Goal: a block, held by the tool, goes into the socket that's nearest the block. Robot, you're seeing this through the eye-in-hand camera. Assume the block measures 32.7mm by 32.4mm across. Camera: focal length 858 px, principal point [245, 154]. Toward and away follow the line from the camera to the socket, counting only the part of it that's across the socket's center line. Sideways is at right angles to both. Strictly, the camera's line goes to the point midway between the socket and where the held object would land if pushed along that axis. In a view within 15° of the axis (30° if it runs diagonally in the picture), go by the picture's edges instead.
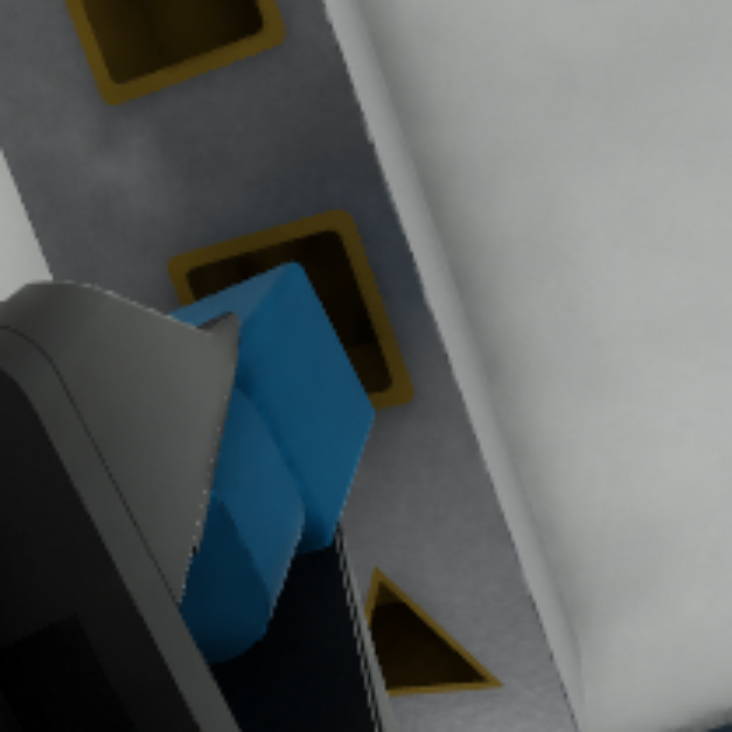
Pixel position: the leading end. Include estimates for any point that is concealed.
[262, 368]
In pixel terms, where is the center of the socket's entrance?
[287, 328]
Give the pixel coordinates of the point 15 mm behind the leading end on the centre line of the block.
[238, 405]
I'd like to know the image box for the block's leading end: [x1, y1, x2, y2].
[151, 257, 379, 470]
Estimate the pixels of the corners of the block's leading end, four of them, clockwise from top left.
[151, 320], [298, 257], [379, 418], [228, 470]
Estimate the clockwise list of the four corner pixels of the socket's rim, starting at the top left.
[183, 270], [337, 226], [395, 388], [240, 420]
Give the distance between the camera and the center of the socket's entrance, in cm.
17.5 cm
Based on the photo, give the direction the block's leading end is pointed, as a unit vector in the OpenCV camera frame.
[0.29, -0.19, 0.94]
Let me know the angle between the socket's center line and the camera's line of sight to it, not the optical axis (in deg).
27°
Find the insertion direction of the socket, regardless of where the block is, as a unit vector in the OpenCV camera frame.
[0.29, -0.21, 0.93]
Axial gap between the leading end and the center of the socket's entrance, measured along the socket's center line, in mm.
14.0 mm
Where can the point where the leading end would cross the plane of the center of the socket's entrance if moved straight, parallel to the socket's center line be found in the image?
[281, 337]
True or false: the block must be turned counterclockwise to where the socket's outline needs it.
False
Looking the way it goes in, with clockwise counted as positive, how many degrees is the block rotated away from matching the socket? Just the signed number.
-7
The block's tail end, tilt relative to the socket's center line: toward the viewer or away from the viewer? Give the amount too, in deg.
Toward, 1°
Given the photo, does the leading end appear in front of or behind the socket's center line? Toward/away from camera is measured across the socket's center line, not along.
Behind
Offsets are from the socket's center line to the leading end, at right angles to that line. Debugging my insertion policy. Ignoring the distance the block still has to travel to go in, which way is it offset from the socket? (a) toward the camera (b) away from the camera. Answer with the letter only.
b
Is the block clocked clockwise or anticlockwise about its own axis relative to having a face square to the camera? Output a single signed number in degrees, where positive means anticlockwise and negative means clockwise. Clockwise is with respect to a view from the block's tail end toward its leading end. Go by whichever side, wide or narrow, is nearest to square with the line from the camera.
-32
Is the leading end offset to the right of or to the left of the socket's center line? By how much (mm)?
0.0 mm
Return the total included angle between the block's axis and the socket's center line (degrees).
1°
